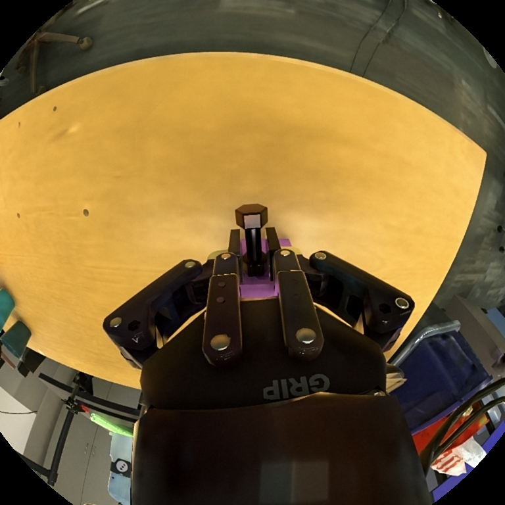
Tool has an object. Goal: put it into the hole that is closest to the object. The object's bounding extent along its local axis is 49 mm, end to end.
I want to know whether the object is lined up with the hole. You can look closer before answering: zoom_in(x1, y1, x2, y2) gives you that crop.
zoom_in(150, 170, 290, 310)
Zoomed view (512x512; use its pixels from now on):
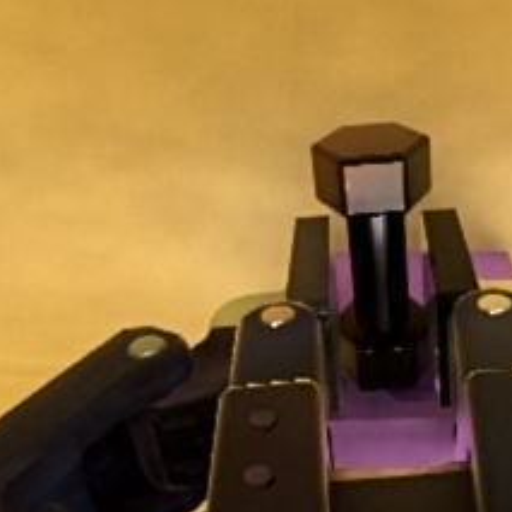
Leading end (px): (386, 366)
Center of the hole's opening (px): (426, 365)
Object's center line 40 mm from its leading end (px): (373, 186)
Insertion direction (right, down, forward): [-0.01, 0.87, 0.50]
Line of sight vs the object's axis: 53.9°
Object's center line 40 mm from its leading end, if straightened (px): (390, 183)
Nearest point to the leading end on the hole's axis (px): (426, 359)
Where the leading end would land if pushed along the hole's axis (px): (386, 371)

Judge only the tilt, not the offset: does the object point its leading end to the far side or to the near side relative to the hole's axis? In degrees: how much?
Far side, 1.9°

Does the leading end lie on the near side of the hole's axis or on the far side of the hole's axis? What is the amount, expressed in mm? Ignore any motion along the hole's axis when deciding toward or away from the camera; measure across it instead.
Near side, 3 mm

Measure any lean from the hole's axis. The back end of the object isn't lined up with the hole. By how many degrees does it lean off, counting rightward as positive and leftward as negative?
-4.2°
